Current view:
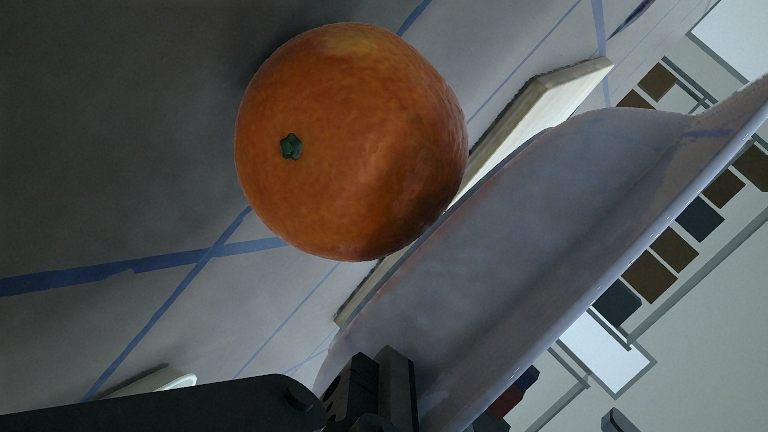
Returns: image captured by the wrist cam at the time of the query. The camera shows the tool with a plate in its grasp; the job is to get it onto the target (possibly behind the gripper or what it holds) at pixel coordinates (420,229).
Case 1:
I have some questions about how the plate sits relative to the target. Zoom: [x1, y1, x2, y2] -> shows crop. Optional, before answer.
[320, 100, 630, 410]
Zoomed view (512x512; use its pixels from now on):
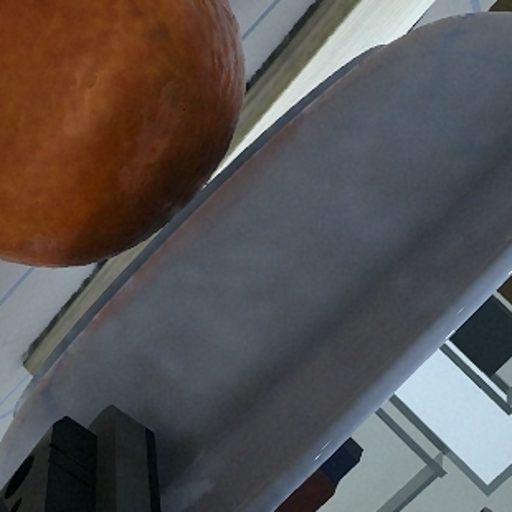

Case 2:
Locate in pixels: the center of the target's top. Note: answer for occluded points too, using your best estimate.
x=166, y=213

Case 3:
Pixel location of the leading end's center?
x=202, y=236

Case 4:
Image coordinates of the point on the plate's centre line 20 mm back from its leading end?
x=274, y=308

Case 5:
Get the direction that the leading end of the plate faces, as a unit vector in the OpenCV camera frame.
[-0.69, -0.70, 0.18]

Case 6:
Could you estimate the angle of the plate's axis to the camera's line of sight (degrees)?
84

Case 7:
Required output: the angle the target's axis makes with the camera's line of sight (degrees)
82

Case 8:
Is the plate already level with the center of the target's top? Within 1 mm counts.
no

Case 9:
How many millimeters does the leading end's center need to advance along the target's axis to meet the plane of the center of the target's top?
8 mm

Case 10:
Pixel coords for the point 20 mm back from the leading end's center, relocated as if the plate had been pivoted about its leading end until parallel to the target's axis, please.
x=274, y=308

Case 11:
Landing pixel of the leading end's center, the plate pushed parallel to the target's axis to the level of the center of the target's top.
x=173, y=207

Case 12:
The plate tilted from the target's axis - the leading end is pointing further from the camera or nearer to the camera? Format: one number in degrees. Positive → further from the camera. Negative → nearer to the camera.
0

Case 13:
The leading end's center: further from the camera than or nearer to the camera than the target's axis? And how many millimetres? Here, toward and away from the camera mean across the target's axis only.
Unclear from this view: probably between 0 mm and 10 mm further. I'd look again from closer, or from another side.

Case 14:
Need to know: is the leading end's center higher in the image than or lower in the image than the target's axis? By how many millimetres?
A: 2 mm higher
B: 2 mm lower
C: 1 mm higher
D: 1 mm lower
A

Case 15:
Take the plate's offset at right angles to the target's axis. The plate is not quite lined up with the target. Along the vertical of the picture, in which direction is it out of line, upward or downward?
Upward
